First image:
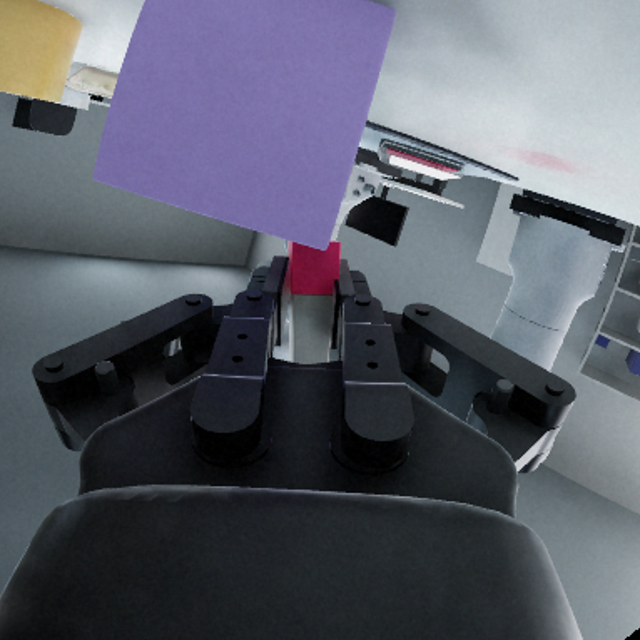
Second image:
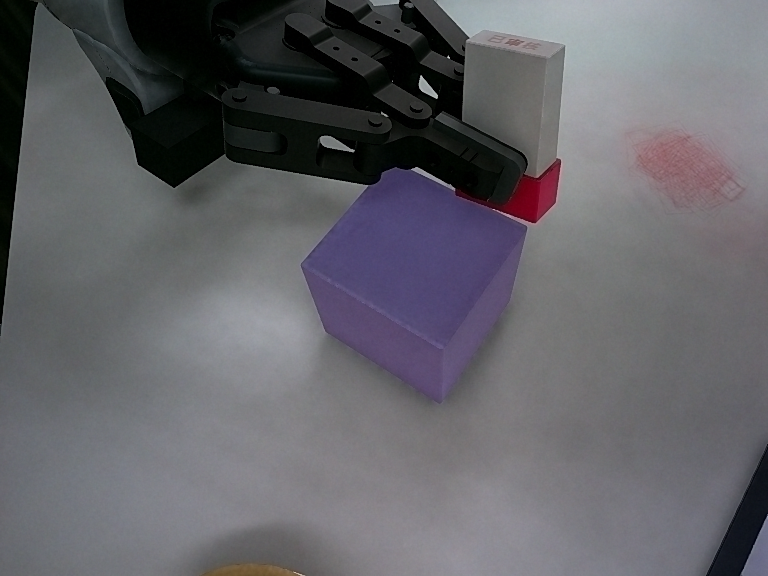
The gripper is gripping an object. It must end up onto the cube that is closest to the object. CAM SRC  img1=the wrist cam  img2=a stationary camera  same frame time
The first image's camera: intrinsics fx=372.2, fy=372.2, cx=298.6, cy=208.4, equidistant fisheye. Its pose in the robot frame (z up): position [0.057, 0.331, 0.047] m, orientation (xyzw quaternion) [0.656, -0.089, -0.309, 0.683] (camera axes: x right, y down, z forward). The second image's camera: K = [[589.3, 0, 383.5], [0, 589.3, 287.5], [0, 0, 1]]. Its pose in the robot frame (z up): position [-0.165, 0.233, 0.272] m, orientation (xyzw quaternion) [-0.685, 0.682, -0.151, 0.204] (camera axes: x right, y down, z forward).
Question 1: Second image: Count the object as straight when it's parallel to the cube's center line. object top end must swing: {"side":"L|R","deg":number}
{"side":"R","deg":3}
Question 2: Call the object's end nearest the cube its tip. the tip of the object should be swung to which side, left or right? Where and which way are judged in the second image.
left
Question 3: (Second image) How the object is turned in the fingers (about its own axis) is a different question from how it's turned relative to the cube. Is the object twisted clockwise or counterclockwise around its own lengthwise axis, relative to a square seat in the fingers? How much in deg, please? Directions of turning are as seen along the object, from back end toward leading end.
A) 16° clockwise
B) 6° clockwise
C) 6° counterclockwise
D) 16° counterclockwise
B
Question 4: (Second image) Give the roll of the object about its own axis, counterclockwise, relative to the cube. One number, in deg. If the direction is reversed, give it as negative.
-3
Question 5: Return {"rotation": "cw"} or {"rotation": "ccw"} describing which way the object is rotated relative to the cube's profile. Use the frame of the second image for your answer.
{"rotation": "cw"}
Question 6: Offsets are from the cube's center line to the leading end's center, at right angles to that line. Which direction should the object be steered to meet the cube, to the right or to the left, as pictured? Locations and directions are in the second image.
It should be steered to the left.
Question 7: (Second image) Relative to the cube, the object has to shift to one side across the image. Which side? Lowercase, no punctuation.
left
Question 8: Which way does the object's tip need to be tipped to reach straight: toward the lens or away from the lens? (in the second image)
Away from the lens, by 18°.
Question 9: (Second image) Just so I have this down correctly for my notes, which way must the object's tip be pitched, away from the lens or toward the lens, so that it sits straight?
Away
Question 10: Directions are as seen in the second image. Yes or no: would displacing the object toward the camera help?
Yes
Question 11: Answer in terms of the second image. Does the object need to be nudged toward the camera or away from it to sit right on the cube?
Toward it
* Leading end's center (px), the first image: (311, 239)
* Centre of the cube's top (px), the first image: (227, 200)
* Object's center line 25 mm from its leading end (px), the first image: (309, 300)
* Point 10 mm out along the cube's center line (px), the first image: (219, 227)
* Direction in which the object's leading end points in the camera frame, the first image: [0.04, -1.00, 0.07]
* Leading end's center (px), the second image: (504, 198)
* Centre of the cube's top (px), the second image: (414, 245)
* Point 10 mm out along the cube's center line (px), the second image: (413, 231)
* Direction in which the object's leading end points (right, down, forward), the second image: [0.09, 0.73, 0.68]
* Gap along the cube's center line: 9 mm
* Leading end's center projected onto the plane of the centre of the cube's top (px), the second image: (502, 212)
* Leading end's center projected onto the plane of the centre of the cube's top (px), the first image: (318, 218)
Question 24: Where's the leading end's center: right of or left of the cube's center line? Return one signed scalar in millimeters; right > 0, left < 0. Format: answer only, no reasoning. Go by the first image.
34
